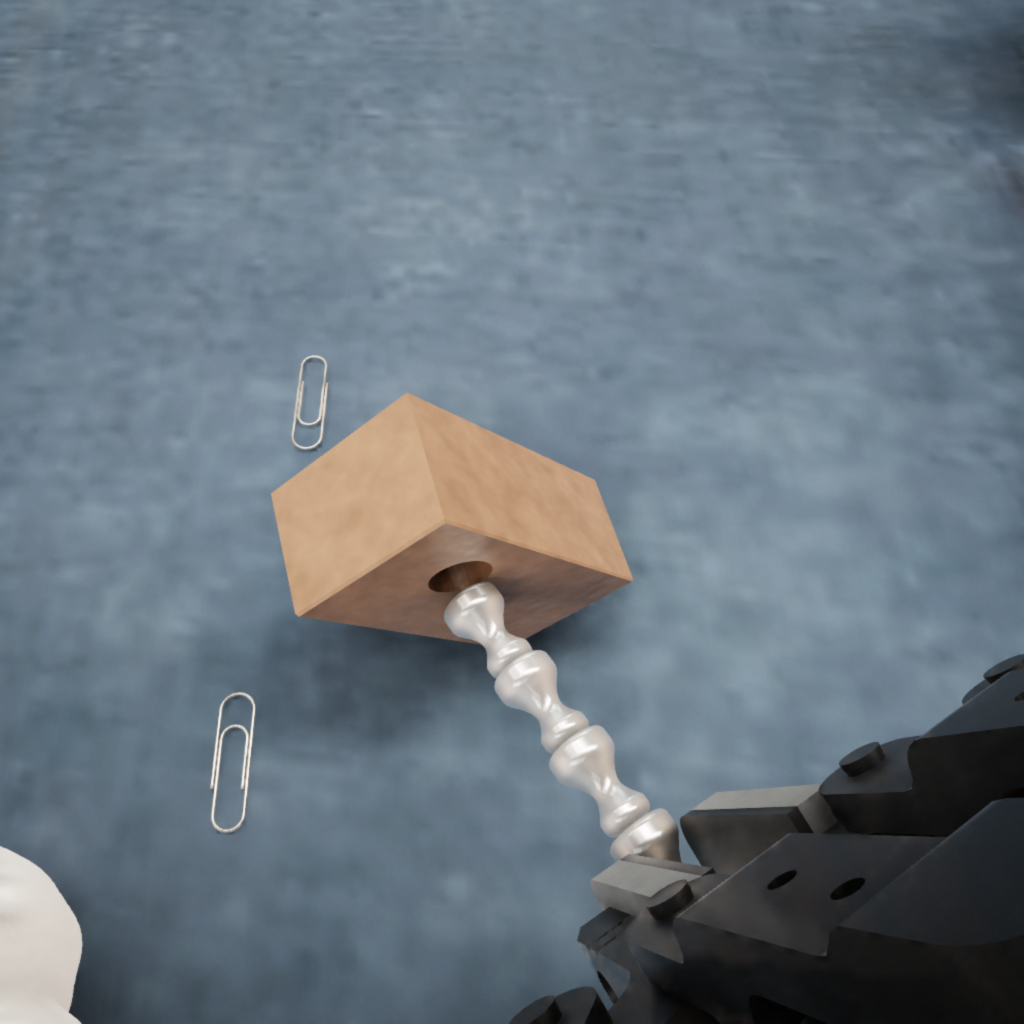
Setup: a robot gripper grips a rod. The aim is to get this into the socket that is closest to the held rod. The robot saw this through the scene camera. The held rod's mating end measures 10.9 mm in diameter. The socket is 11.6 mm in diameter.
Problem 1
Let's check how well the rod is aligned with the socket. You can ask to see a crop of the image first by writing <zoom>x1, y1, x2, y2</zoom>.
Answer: <zoom>350, 490, 660, 800</zoom>
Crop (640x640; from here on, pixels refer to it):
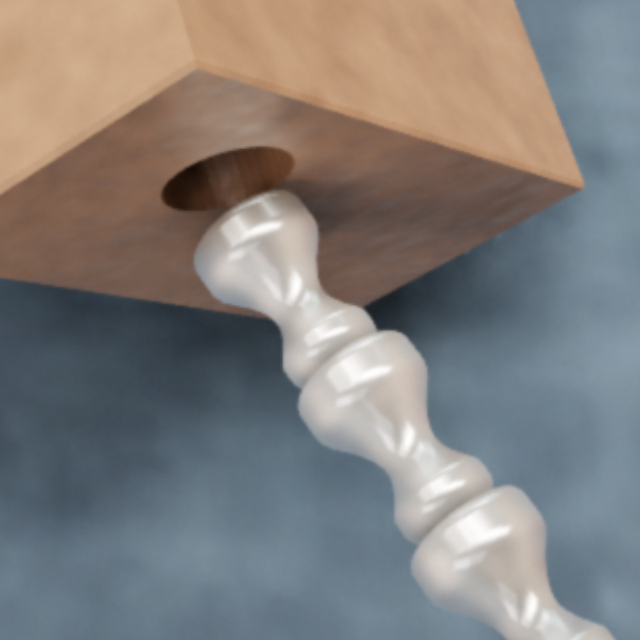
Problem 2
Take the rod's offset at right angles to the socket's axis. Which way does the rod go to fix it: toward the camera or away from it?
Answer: Toward the camera, 5.9 mm.
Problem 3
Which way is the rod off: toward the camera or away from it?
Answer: Away from the camera, 5.9 mm.
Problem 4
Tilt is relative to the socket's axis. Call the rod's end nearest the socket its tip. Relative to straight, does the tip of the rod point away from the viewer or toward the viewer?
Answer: away
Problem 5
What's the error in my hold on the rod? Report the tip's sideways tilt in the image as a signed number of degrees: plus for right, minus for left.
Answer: -18°
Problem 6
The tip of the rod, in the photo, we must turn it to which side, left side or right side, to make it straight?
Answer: right
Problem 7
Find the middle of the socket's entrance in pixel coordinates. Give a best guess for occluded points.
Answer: (228, 179)
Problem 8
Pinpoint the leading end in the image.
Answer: (242, 228)
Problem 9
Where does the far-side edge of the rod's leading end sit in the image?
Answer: (251, 253)
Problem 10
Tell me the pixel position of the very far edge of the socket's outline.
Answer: (235, 204)
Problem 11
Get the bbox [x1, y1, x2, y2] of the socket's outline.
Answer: [161, 146, 294, 211]
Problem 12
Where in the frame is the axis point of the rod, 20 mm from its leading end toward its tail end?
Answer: (373, 407)
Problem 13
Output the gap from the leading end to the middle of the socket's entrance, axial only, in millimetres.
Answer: 2.3 mm
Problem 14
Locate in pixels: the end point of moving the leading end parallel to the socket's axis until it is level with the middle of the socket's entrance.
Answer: (235, 204)
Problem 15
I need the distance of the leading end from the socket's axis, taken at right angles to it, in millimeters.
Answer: 5.9 mm
